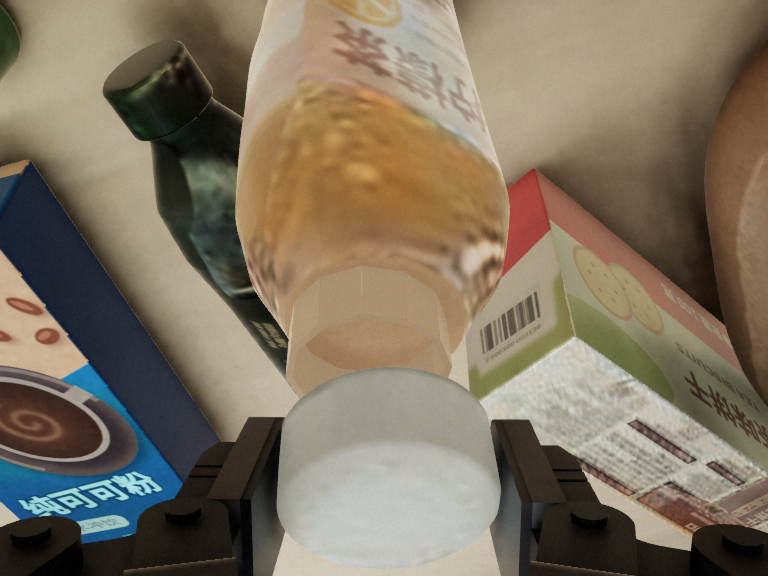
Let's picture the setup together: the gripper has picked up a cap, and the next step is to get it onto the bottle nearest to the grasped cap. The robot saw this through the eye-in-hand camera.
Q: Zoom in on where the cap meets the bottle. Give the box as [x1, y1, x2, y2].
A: [280, 190, 610, 520]
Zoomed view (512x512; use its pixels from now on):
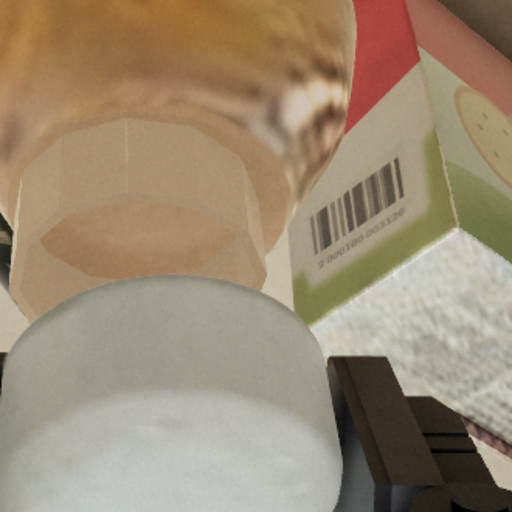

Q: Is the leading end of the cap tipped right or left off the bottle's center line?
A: left

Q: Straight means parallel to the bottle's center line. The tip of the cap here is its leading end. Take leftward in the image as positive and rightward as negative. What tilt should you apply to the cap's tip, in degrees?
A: -1.7°

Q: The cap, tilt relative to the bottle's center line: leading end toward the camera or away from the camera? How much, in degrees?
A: 1.0° away

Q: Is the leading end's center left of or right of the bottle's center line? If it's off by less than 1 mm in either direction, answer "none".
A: right

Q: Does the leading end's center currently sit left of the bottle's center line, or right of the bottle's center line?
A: right
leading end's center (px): [163, 380]
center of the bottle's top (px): [137, 284]
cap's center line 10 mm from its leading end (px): [167, 450]
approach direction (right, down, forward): [-0.02, -0.68, 0.73]
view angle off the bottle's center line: 48.6°

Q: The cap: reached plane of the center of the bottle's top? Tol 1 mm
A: no
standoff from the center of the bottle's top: 1.5 cm
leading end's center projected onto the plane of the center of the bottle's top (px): [161, 284]
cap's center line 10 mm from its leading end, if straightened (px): [164, 451]
